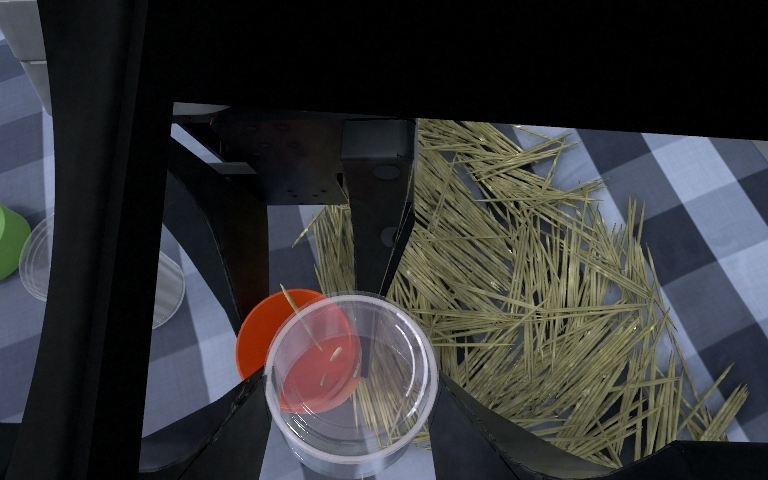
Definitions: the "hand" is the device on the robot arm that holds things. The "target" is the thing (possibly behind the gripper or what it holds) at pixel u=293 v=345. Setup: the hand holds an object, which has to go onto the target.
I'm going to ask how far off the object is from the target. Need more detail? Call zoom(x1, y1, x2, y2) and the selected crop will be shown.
zoom(120, 60, 540, 480)
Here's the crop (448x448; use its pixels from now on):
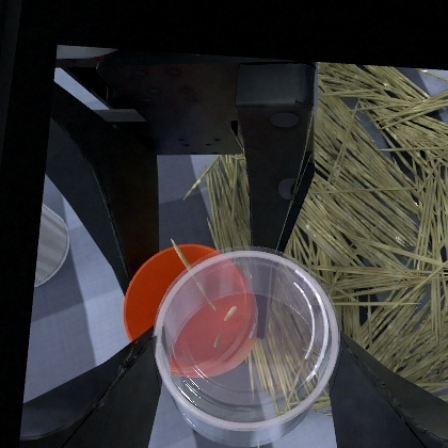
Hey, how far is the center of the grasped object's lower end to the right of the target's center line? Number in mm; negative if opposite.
24
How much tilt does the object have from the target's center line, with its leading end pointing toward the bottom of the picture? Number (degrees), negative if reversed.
12.4
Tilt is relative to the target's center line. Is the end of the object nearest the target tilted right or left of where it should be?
left
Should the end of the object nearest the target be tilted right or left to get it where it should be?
right
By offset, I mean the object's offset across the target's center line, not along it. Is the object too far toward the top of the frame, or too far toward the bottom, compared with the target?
Too far toward the bottom
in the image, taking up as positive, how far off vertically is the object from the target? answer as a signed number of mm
-21 mm
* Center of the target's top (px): (184, 304)
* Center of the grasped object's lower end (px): (245, 362)
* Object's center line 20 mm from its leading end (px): (247, 341)
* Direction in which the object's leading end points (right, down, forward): [-0.07, 0.57, 0.82]
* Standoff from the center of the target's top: 14 mm
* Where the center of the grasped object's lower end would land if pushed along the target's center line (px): (251, 366)
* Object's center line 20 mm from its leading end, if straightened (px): (235, 357)
